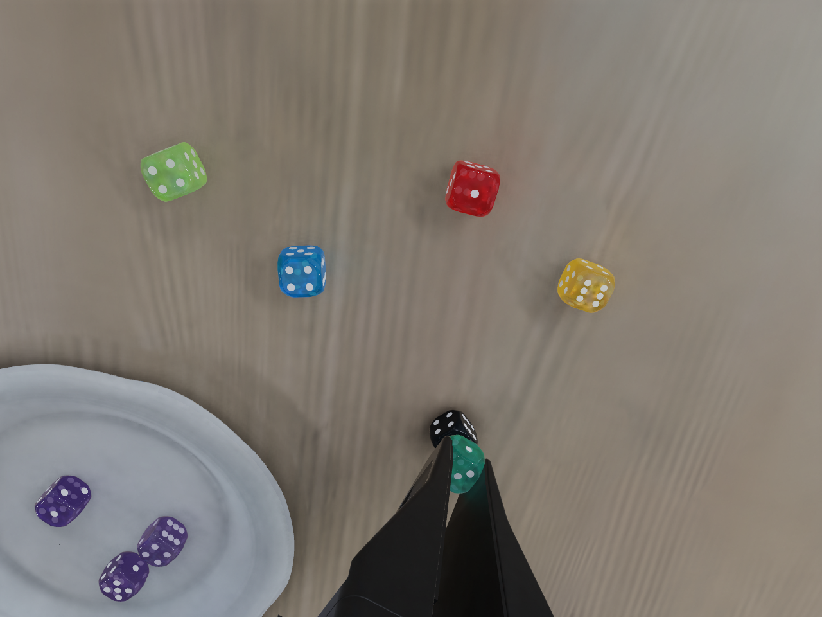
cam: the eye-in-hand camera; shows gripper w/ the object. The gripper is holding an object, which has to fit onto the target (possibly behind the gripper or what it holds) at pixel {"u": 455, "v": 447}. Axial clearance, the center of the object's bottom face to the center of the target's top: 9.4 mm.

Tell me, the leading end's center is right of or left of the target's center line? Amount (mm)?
right, 1 mm

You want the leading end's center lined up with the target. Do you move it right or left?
left

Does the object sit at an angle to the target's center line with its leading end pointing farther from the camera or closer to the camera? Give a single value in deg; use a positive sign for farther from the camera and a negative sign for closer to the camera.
5

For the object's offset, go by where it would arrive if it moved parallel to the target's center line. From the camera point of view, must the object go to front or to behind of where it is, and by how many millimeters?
To behind, 5 mm

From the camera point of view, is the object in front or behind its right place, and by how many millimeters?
In front, 5 mm

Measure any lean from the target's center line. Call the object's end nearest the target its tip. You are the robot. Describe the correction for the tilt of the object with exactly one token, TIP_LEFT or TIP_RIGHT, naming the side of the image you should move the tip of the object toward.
TIP_LEFT

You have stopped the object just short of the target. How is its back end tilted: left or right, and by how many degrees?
Left, 5°

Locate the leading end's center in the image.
[457, 452]

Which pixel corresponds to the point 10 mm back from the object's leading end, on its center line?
[457, 469]

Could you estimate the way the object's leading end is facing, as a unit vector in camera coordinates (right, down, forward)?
[0.07, -0.34, 0.94]

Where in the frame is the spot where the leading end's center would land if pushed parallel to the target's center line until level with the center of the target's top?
[455, 435]

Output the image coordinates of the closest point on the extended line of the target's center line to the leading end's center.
[457, 463]
